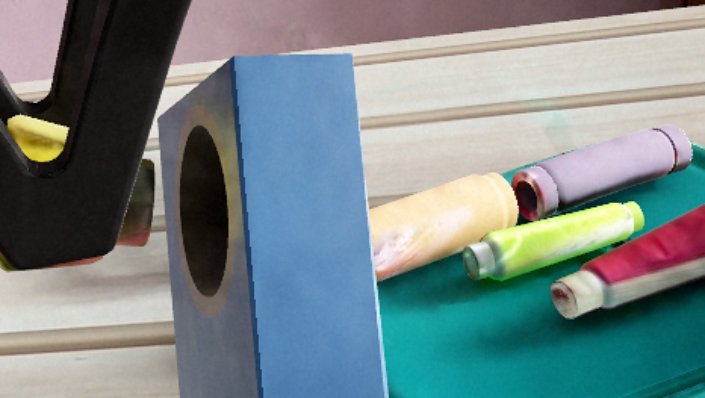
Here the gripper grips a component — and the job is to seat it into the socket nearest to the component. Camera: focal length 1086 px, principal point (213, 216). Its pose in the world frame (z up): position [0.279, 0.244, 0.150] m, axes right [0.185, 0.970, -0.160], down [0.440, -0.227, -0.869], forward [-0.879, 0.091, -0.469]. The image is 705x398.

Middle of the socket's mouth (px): (202, 212)
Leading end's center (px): (149, 204)
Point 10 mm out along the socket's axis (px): (138, 216)
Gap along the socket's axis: 8.5 mm
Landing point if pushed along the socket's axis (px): (203, 200)
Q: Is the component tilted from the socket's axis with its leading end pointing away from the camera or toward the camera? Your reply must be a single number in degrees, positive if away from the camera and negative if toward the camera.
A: -6
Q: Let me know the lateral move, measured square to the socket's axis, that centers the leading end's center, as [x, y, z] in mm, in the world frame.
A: [-0.4, -0.5, -2.1]
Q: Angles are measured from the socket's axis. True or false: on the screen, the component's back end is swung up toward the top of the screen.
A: True
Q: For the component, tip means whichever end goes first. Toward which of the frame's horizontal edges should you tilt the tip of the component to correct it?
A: Toward the top edge
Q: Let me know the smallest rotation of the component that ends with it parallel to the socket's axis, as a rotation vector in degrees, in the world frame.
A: [4, 2, 8]
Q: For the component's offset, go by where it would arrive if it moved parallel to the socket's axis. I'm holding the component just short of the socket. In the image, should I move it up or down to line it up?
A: down
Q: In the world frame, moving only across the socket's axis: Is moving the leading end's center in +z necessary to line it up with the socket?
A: No
